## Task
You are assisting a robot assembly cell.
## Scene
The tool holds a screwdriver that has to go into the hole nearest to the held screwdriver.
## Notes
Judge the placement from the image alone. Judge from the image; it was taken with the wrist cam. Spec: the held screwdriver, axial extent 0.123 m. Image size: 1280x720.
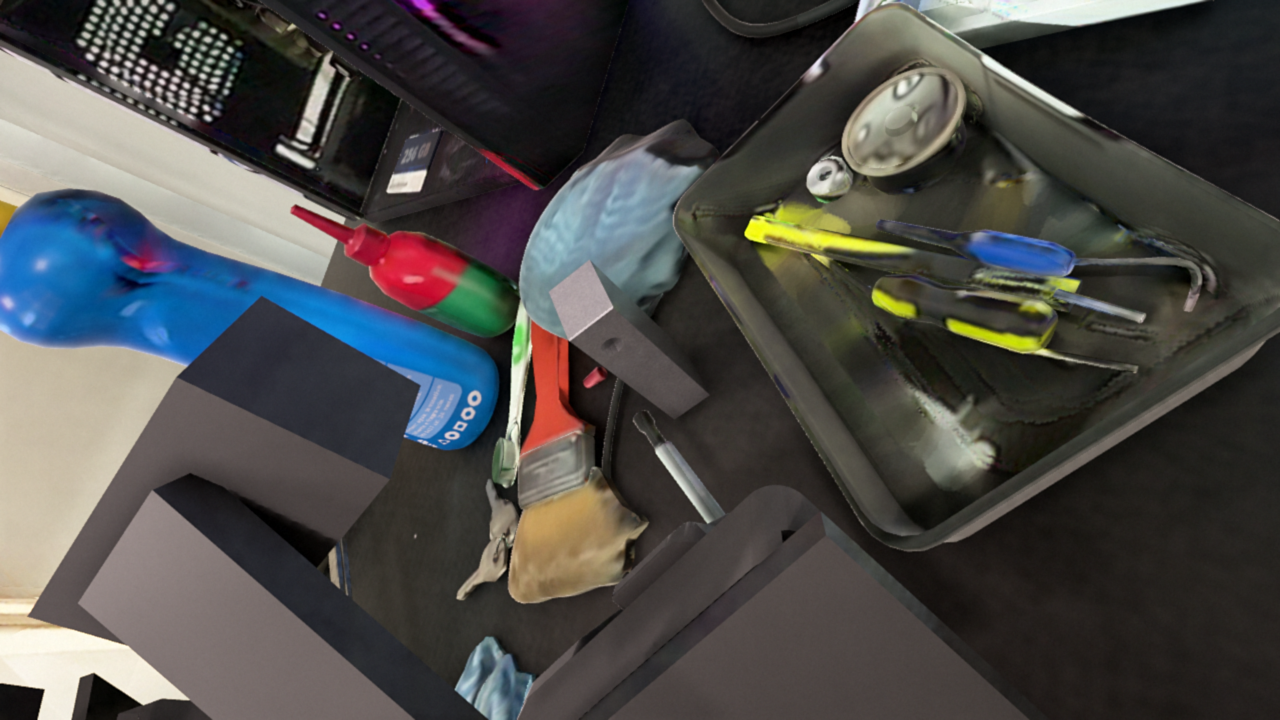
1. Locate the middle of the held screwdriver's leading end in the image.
(639, 414)
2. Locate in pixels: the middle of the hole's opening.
(612, 346)
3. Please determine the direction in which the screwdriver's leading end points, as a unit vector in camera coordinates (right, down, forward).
[-0.55, -0.69, 0.48]
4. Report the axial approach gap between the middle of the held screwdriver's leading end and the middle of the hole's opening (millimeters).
25.0 mm
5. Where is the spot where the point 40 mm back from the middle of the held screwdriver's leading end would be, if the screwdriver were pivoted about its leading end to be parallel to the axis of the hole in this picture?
(686, 516)
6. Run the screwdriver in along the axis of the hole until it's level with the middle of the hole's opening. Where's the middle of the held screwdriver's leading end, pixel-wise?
(615, 363)
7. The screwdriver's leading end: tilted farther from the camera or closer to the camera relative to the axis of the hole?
Closer
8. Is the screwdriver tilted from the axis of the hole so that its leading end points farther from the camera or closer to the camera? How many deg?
Closer, 9°
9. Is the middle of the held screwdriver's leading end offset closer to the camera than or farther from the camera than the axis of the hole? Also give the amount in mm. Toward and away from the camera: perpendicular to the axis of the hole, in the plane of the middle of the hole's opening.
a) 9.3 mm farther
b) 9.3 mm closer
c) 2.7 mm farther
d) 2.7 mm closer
a
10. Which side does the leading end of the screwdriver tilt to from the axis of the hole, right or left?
Left
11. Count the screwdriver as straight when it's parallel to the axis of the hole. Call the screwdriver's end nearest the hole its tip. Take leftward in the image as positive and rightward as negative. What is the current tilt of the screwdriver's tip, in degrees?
11°
